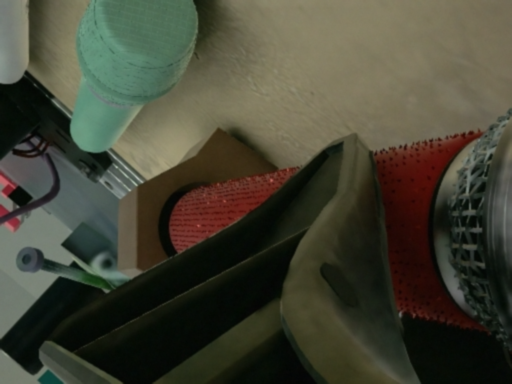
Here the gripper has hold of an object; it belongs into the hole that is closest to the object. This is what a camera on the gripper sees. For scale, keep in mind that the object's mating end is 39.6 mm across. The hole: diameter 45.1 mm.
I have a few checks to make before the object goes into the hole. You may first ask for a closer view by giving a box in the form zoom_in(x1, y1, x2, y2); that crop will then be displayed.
zoom_in(130, 170, 310, 350)
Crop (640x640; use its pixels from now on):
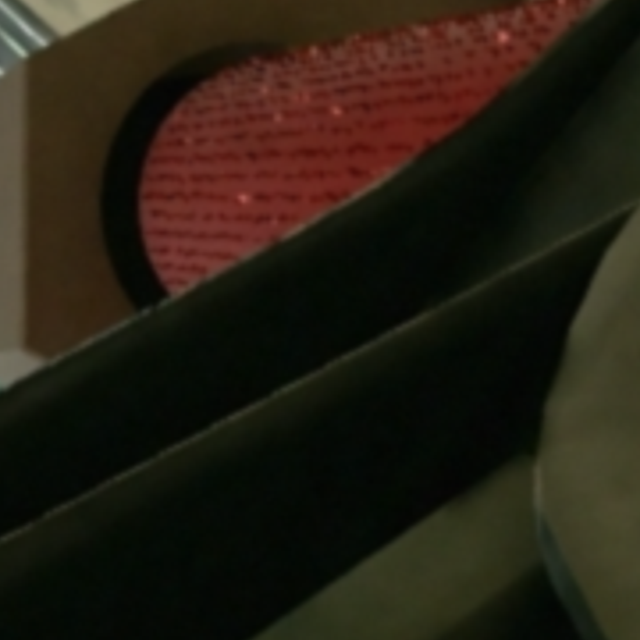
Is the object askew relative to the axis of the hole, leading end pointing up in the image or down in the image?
up
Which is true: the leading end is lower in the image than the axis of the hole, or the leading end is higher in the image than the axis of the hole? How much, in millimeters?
0 mm
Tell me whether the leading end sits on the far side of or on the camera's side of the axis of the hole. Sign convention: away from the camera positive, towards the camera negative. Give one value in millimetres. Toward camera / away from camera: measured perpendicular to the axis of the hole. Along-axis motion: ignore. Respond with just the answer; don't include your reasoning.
1
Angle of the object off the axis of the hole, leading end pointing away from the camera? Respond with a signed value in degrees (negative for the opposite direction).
1
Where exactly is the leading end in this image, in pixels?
(275, 201)
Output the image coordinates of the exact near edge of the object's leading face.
(142, 241)
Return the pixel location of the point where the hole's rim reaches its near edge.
(107, 253)
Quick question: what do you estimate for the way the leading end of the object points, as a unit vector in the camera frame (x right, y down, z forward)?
[-0.38, 0.05, 0.92]
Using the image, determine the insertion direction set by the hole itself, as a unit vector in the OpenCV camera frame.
[-0.38, 0.15, 0.91]
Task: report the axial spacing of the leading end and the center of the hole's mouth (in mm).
2 mm
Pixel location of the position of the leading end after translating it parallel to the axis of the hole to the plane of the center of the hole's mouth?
(270, 203)
